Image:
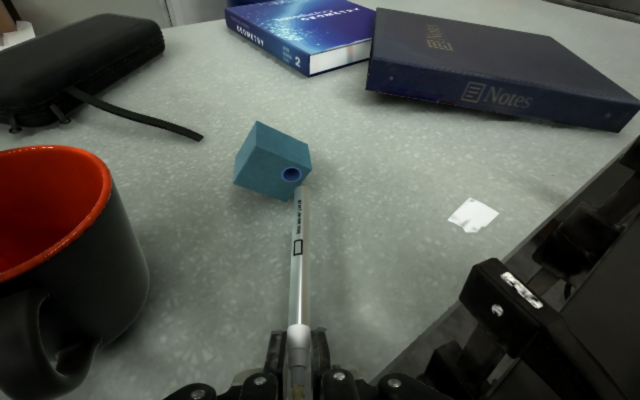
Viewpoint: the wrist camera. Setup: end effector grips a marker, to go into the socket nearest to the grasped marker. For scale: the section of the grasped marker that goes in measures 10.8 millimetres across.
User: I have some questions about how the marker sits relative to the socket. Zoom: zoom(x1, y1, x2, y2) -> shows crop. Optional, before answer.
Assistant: zoom(230, 150, 340, 260)
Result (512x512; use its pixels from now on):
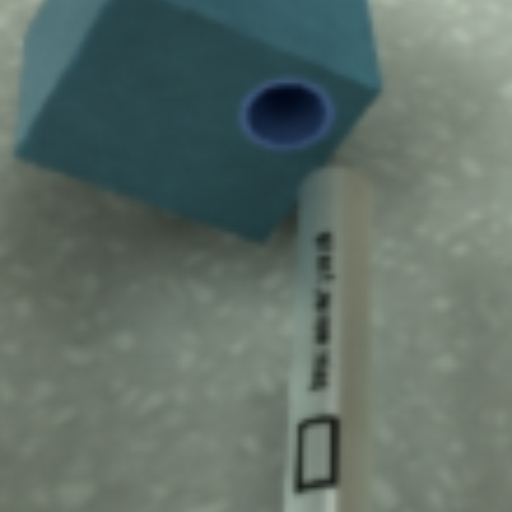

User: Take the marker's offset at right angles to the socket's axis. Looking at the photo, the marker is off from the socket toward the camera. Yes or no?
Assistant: Yes

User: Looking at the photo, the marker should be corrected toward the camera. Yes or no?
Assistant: No

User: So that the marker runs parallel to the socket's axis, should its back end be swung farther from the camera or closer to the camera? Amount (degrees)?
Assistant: Farther, 1 degree

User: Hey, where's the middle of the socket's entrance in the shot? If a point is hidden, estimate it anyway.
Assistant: (286, 115)

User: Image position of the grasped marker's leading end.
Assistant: (335, 188)

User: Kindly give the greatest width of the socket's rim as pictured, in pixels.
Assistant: 79 px

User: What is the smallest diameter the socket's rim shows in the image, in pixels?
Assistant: 60 px

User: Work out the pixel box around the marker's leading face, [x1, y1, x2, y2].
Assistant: [299, 161, 371, 214]

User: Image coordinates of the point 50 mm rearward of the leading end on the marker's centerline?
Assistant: (330, 456)

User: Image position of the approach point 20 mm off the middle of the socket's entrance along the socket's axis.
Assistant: (295, 200)

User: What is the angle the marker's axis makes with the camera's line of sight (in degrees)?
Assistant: 43 degrees

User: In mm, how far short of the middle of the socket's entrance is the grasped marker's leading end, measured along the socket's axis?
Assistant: 20.6 mm

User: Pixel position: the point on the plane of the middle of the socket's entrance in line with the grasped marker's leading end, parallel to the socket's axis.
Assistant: (323, 100)

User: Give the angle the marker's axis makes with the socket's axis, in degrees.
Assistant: 6 degrees
